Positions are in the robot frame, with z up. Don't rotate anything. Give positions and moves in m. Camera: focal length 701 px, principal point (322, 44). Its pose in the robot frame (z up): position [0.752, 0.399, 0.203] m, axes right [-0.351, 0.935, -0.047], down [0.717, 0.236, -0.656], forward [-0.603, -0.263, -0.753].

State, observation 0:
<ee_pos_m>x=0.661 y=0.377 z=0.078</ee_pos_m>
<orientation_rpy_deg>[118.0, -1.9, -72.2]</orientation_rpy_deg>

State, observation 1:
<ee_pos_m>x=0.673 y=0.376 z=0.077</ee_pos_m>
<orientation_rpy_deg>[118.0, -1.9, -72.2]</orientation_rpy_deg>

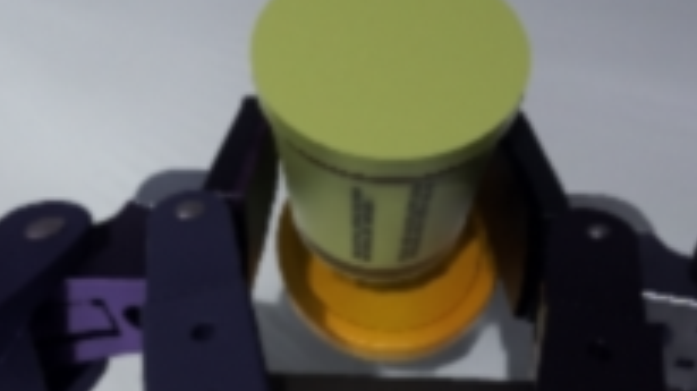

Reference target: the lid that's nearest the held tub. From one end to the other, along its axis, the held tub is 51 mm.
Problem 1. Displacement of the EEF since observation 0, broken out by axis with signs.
x=0.012 y=-0.001 z=-0.001
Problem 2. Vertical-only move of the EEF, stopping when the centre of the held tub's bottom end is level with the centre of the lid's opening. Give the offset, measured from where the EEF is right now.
x=0.000 y=0.000 z=-0.008
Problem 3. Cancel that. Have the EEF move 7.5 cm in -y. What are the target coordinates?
x=0.673 y=0.301 z=0.077
